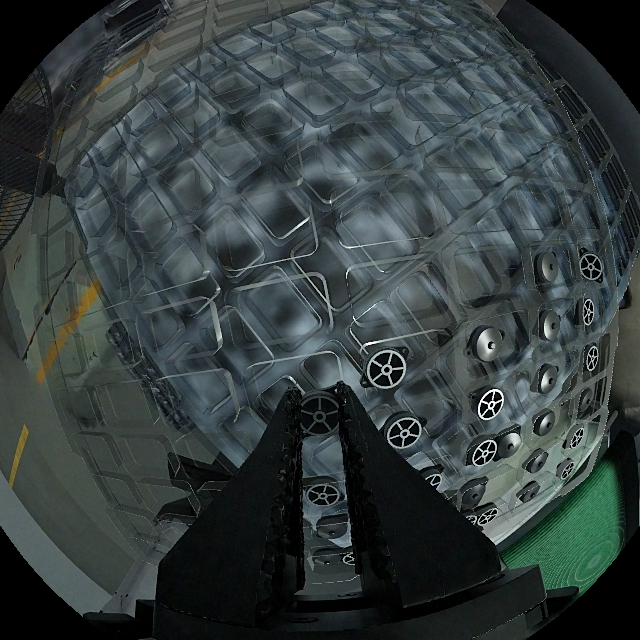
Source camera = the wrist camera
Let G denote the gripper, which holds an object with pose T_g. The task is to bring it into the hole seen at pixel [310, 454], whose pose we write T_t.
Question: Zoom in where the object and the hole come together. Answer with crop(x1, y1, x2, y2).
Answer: crop(230, 200, 520, 490)
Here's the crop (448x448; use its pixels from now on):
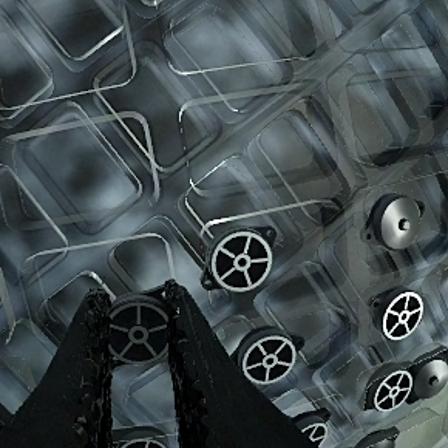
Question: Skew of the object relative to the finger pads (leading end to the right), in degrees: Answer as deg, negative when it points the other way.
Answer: +1
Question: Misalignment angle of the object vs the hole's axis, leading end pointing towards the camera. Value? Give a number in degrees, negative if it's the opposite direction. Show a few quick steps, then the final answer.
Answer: Leading end at [138, 325]
10 mm back along its center line: [138, 340]
If it were straight, that would be at [138, 342]
The difference has a component of 2.3 px nearer to the camera
At about 3.6 px/mm, that's 2.3 / 3.6 = 0.6 mm
Its back end leans asin(0.6 / 10) = 3° that way, so its leading end points further from the camera
=> -3
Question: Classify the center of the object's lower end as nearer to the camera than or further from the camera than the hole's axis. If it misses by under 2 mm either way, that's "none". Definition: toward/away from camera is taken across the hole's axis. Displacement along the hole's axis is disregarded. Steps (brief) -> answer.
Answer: Leading end at [138, 325], hole at [124, 392]
Gap along the axis ≈ 4.4 mm
Pushed straight in, it lands at [138, 318]
Its miss has a component of 74.6 px nearer to the camera
Scale that way ≈ 2.96 px/mm
Offset = 74.6 / 2.96 = 25.2 mm
=> Nearer
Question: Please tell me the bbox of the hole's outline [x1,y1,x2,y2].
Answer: [45, 343, 199, 432]
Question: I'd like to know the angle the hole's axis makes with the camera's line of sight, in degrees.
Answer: 34 degrees
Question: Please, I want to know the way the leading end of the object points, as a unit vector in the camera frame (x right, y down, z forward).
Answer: [0.00, -0.02, 1.00]
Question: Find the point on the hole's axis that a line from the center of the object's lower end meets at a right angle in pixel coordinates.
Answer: [123, 401]
